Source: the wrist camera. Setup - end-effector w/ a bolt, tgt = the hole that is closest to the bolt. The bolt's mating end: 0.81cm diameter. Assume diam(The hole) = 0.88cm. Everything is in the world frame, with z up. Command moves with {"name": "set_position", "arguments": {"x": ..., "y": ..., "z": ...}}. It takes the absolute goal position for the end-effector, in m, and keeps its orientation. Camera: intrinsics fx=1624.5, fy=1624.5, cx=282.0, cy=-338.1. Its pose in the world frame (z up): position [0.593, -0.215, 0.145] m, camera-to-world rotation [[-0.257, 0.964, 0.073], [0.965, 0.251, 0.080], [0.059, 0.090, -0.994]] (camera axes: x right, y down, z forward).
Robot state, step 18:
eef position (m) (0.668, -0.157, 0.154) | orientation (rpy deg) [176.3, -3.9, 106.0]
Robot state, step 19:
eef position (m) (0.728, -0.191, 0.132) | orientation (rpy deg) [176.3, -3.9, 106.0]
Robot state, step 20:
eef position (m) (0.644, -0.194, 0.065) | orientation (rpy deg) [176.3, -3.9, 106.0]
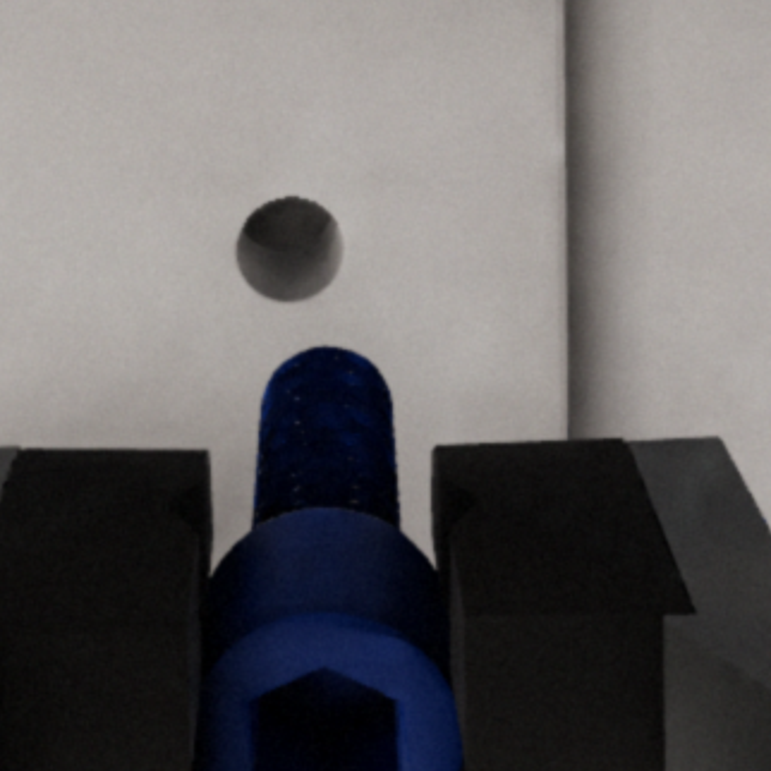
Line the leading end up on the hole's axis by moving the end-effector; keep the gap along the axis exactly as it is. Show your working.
Now at (0.644, -0.194, 0.065)
Move by (0.006, 0.002, 0.000)
x: 0.644 + 0.006 = 0.650
y: -0.194 + 0.002 = -0.192
z: 0.065 + 0.000 = 0.065
Final answer: {"name": "set_position", "arguments": {"x": 0.650, "y": -0.192, "z": 0.065}}

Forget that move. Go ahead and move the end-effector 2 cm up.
{"name": "set_position", "arguments": {"x": 0.644, "y": -0.194, "z": 0.085}}
